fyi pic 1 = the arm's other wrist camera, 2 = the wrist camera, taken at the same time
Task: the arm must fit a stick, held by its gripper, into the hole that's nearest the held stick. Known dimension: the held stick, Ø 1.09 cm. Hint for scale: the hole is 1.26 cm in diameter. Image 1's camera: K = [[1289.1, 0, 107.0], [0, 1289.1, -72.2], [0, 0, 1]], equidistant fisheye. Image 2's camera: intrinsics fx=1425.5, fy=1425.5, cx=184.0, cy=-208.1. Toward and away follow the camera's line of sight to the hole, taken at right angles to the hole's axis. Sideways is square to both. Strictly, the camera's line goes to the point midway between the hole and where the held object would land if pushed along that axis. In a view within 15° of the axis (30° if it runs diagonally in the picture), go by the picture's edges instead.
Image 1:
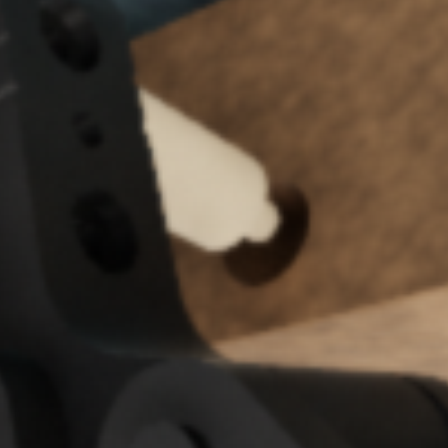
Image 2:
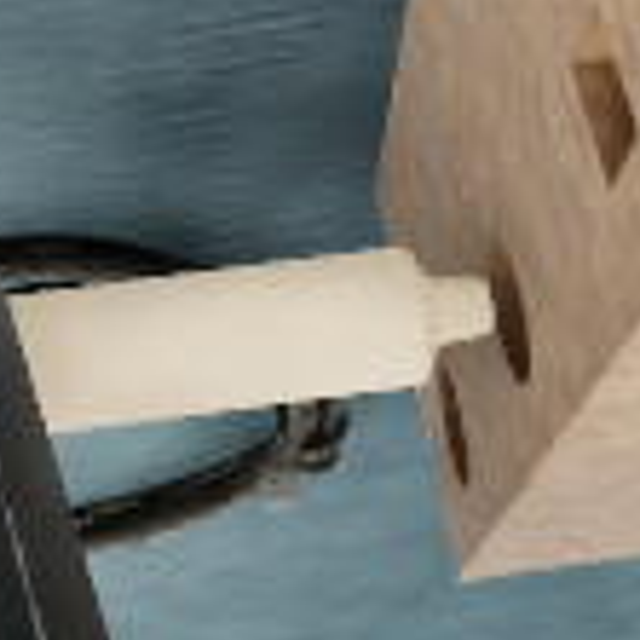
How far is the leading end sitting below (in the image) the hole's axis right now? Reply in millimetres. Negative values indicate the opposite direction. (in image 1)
-0.9
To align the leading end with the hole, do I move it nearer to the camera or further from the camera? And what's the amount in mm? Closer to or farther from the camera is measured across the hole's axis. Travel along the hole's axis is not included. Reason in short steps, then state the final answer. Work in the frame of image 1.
Image 1: leading end at [266, 224], hole at [265, 233]
Image 2: leading end at [489, 304], hole at [507, 306]
Let g be the gap along the axis, d the offset away from image 1's camera, and s the offset downward in image 1
s ≈ -0.9 mm
In image 1 it looks 0.3 mm out along the axis: 0.72 g + 0.69 d = 0.3
In image 2 it looks 1.4 mm out along the axis: 0.98 g + 0.19 d + 0.07 s = 1.4
Solving: g = 1.8 mm, d = -1.4 mm
So: 1.4 mm further
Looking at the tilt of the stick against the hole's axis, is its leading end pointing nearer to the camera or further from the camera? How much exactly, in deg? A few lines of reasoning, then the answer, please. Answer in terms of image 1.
If it were straight, the stick would be seen about 46° from end-on
It's seen about 46° from end-on
Its rear end leans 46 - 46 = 0°
So: 0°
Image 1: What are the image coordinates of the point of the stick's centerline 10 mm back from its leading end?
[206, 191]
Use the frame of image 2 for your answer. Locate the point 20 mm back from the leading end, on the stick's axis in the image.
[255, 334]
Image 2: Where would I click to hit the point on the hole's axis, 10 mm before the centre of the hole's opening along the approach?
[392, 322]
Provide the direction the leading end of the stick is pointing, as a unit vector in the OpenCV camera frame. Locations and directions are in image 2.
[0.99, -0.11, 0.04]
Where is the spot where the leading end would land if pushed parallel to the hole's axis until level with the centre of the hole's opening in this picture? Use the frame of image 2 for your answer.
[510, 301]
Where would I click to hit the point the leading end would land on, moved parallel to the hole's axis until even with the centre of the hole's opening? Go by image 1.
[276, 230]
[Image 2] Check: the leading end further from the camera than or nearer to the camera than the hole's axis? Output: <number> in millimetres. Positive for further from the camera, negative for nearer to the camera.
-1.6
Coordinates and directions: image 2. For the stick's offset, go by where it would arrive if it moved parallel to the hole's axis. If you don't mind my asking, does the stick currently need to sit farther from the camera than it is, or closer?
farther
